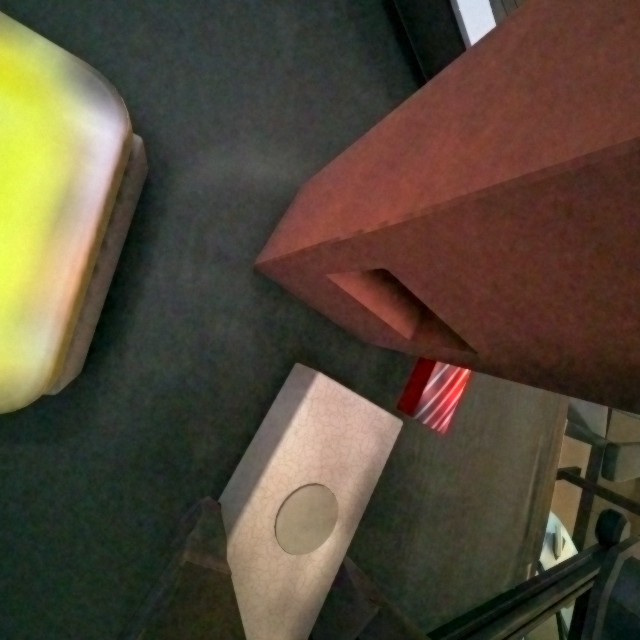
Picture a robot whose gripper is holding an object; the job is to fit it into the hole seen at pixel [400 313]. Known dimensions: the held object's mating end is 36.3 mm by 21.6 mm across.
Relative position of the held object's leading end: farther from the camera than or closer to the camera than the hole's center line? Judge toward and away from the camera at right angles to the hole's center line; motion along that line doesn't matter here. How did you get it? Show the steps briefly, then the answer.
Leading end at [348, 390], hole at [400, 313]
Gap along the axis ≈ 25.2 mm
Pushed straight in, it lands at [380, 326]
Its miss has a component of 20.1 px farther from the camera
Scale that way ≈ 0.87 px/mm
Offset = 20.1 / 0.87 = 23.1 mm
Answer: farther
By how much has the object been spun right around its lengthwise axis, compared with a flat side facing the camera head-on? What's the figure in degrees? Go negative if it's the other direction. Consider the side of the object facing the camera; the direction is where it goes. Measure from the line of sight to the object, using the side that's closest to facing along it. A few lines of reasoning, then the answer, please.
Across its leading end, its midline runs from [305, 365] to [385, 412]
Square to the camera, that would run from [302, 365] to [397, 417]
So it's rolled about 32° right
Answer: 32
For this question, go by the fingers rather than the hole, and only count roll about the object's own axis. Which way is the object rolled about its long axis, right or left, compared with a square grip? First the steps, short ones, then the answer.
Across its leading end, its midline runs from [305, 365] to [385, 412]
Square in the fingers, that would run from [308, 366] to [382, 410]
So it's rolled about 6° left
Answer: left
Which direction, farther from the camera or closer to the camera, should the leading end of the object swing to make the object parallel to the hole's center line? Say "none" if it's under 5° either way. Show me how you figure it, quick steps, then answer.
Leading end at [348, 390]
50 mm back along its center line: [273, 539]
If it were straight, that would be at [275, 535]
The difference has a component of 4.9 px closer to the camera
At about 1.92 px/mm, that's 4.9 / 1.92 = 2.6 mm
Its rear end leans asin(2.6 / 50) = 3° that way, so its leading end points farther from the camera
Answer: none
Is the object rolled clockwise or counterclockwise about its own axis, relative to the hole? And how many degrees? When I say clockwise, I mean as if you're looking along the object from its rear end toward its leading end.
8° counterclockwise
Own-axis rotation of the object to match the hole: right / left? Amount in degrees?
8° right
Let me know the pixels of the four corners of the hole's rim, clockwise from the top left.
[324, 274], [385, 267], [479, 354], [408, 339]
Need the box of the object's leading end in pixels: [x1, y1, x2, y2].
[295, 361, 405, 422]
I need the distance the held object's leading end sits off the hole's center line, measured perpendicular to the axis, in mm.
23.4
